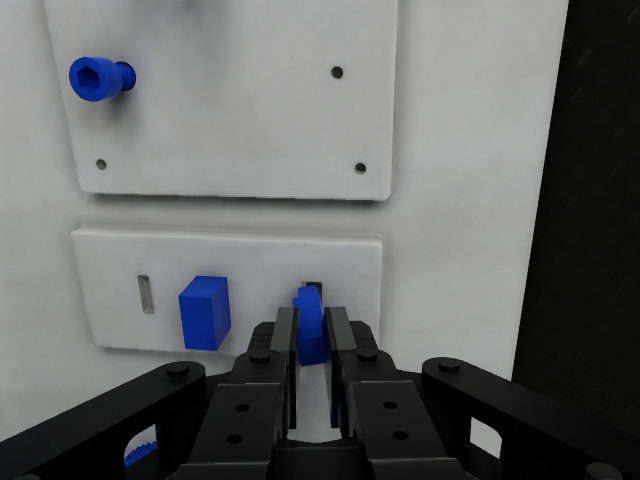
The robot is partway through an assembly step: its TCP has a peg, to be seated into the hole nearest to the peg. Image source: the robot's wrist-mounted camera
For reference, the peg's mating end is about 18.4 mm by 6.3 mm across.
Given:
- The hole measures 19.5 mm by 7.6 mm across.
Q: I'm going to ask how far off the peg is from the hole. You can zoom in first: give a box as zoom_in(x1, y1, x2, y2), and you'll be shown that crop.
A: zoom_in(240, 250, 360, 370)
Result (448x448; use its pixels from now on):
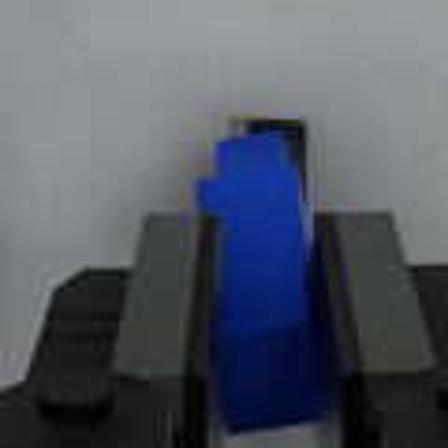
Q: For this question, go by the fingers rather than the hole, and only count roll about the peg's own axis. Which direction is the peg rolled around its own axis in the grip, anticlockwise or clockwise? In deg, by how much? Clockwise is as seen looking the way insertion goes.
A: 10° anticlockwise
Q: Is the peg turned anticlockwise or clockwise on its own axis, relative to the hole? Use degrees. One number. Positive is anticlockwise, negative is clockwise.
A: 9
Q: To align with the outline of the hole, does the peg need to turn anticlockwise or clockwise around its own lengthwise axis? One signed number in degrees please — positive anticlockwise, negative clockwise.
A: -9
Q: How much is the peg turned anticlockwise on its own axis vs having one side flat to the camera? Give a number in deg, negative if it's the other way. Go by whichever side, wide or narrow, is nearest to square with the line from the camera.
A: 9
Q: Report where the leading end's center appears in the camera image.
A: x=265, y=219
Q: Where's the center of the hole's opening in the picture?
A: x=268, y=209
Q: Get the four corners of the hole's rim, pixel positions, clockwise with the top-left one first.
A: x=227, y=117, x=305, y=121, x=308, y=298, x=232, y=293
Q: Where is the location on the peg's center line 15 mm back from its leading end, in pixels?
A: x=267, y=303
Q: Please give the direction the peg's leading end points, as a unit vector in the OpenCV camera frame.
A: [-0.03, -0.37, 0.93]
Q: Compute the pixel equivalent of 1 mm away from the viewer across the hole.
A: 8.9
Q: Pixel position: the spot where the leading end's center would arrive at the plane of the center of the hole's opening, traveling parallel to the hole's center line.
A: x=269, y=207
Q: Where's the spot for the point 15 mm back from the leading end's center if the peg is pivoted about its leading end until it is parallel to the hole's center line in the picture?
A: x=238, y=301
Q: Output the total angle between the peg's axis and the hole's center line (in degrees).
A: 10
